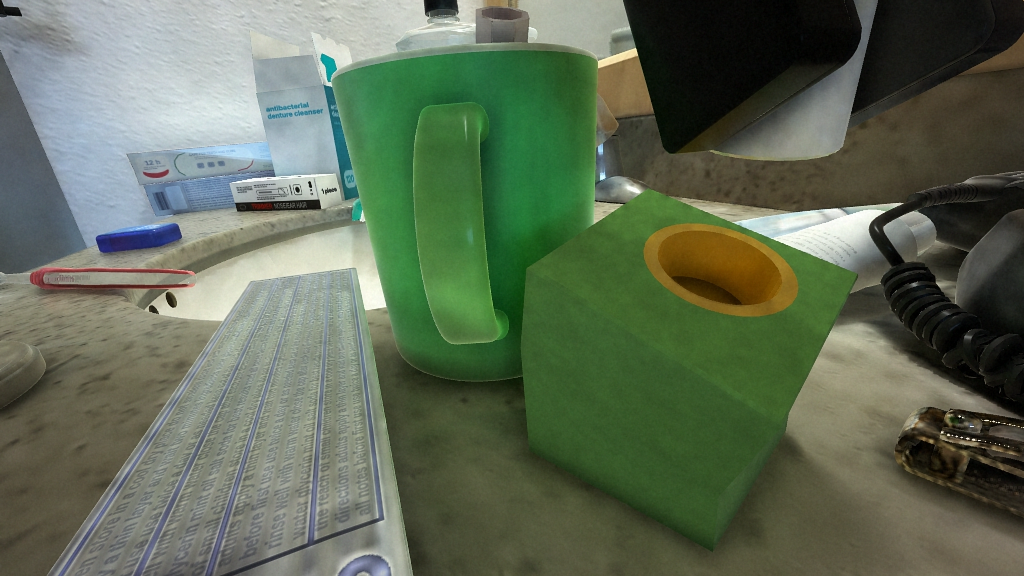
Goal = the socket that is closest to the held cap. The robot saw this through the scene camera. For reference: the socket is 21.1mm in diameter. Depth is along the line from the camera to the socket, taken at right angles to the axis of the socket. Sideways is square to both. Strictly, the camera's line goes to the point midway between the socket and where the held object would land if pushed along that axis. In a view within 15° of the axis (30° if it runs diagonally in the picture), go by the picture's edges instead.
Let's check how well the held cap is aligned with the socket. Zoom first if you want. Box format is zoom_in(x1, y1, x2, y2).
zoom_in(520, 60, 860, 400)
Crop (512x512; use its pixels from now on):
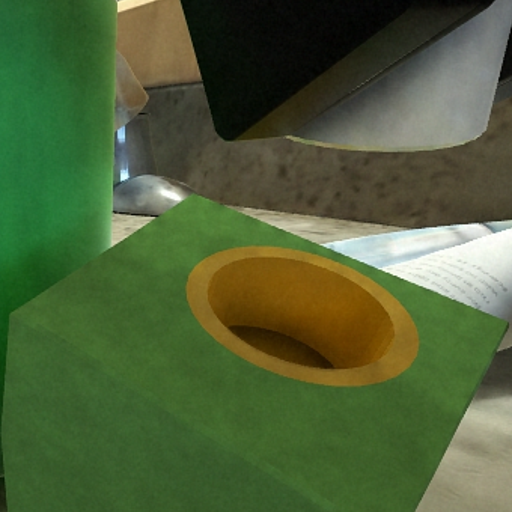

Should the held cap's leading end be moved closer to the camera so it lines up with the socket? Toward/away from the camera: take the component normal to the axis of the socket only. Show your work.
Leading end at x=368, y=128, socket at x=297, y=307
Gap along the axis ≈ 22.6 mm
Pushed straight in, it lands at x=281, y=318
Its miss has a component of 16.0 px closer to the camera
Scale that way ≈ 4.87 px/mm
Offset = 16.0 / 4.87 = 3.3 mm
Answer: No

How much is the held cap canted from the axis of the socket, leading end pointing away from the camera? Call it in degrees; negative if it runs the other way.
-6

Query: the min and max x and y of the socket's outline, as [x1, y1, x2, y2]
[207, 256, 394, 369]

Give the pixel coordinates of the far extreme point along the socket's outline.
x=316, y=265

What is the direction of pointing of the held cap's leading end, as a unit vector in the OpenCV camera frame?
[0.06, 0.85, 0.52]

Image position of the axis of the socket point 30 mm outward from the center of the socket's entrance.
x=425, y=34

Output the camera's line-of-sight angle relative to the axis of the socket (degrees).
57°
